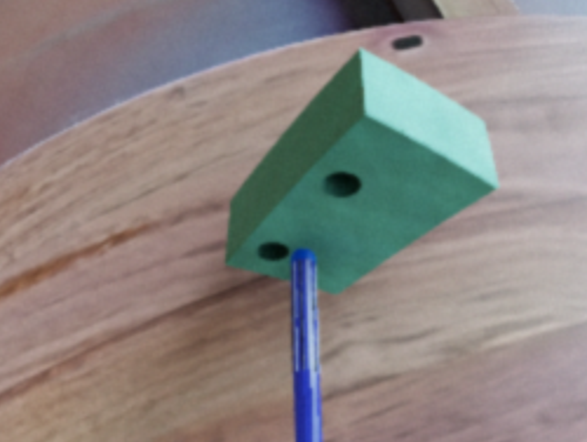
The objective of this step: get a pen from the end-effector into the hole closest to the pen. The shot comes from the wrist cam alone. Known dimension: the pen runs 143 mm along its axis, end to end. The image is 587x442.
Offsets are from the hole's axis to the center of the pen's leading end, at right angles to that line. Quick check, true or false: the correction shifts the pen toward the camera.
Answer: False
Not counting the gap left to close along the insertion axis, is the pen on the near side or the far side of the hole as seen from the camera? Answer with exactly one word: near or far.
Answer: near
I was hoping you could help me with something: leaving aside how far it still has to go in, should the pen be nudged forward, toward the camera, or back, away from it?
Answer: back
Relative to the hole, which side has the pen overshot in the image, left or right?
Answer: Right
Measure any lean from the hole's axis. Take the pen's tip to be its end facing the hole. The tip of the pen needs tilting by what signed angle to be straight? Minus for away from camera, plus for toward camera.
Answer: +2°
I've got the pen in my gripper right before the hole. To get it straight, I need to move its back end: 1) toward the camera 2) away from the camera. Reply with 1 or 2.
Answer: 2
